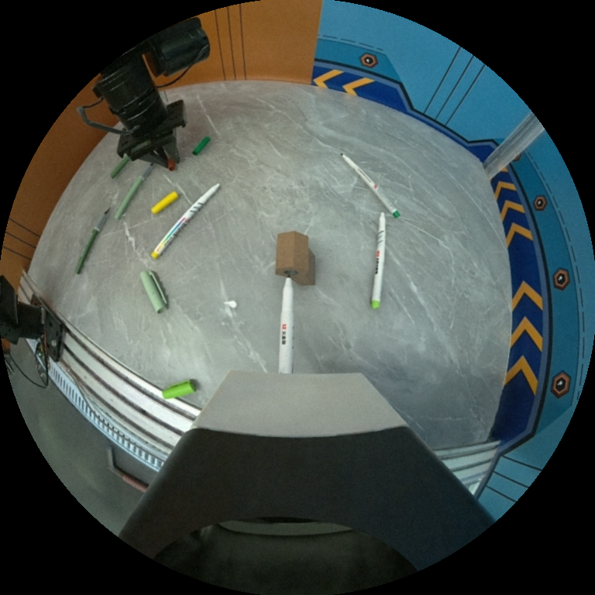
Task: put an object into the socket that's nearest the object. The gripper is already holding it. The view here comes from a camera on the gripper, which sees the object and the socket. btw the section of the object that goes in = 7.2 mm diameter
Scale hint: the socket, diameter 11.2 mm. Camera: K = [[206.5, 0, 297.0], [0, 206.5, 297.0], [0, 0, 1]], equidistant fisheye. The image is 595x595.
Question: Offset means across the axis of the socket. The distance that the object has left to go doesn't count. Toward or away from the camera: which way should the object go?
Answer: Away from the camera
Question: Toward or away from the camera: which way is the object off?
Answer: Toward the camera
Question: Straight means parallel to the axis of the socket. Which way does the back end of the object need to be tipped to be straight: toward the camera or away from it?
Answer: The back end needs to be tipped away from the camera.
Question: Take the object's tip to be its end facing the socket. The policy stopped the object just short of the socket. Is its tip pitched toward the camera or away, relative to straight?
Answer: Its tip is pitched away from the camera.
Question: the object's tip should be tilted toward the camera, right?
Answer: yes
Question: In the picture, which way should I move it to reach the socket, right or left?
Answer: right
